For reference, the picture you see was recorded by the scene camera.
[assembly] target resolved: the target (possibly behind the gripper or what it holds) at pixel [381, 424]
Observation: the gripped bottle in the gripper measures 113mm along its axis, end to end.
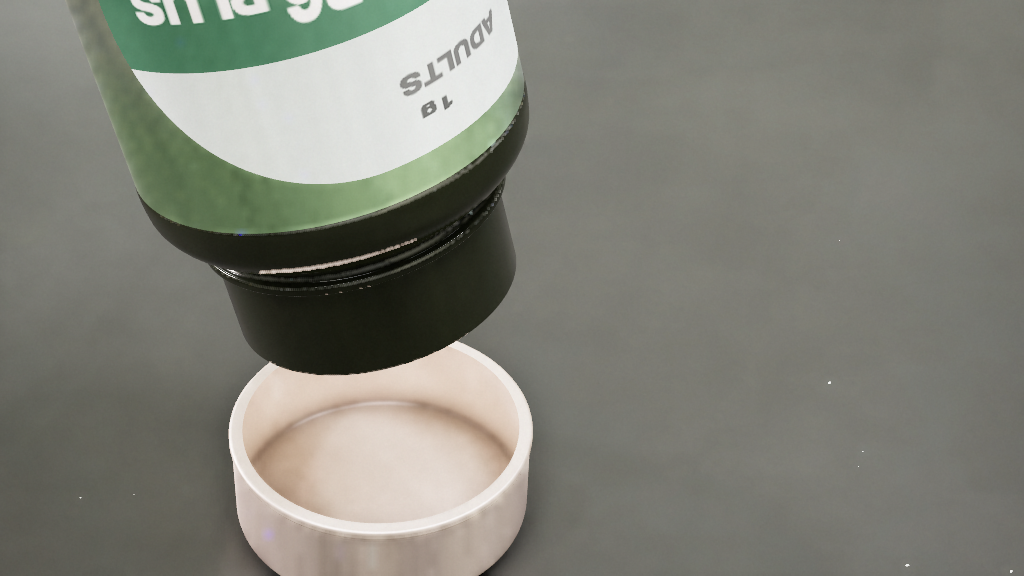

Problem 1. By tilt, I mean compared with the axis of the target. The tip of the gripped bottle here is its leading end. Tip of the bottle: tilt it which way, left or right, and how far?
13° to the left

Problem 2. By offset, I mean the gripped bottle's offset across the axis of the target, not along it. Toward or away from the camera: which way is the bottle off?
Away from the camera

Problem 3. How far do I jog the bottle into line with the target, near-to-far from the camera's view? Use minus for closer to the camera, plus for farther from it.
-4 mm

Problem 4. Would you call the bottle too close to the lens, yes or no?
No

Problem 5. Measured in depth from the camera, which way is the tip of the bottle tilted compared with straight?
Toward the camera
